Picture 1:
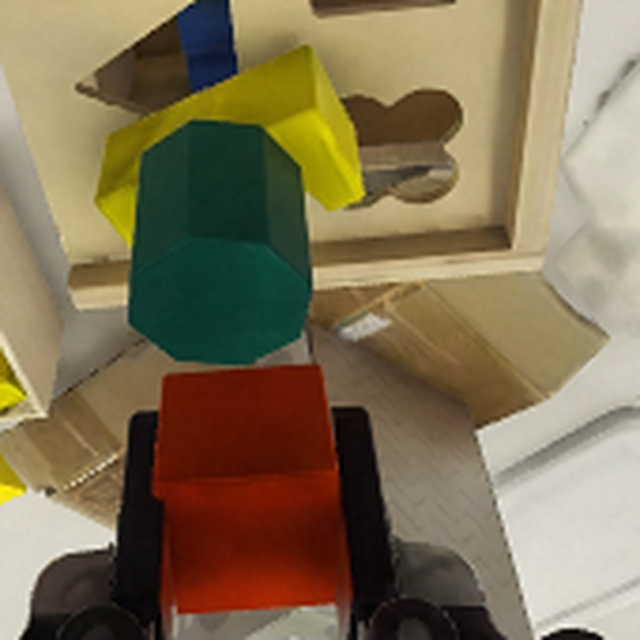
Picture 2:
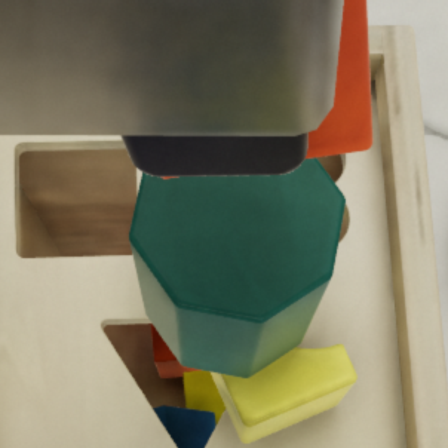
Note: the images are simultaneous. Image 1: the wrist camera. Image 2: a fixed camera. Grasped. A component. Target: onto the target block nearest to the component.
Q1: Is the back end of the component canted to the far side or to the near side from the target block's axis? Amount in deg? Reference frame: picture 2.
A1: Far side, 1 deg

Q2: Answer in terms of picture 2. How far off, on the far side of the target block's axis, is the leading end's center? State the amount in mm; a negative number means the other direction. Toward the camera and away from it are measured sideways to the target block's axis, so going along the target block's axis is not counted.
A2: 5.9

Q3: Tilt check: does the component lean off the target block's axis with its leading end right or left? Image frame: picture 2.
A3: Right

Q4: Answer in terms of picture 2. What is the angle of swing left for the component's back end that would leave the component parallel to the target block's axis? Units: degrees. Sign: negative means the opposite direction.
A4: -14
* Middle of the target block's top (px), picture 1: (219, 308)
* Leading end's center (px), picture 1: (248, 430)
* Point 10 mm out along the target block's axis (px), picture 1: (218, 344)
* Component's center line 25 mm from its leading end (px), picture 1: (252, 532)
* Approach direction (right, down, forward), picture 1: [0.01, -0.69, 0.72]
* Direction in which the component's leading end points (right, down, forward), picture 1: [-0.01, -0.50, 0.86]
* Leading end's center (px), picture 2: (261, 75)
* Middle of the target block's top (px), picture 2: (238, 215)
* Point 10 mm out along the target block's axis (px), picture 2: (239, 186)
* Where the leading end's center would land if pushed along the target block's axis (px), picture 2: (253, 185)
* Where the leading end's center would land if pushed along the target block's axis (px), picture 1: (247, 316)

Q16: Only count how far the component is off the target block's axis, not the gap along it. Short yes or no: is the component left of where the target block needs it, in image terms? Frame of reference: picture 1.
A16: No

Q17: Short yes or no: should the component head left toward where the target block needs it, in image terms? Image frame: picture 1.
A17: Yes
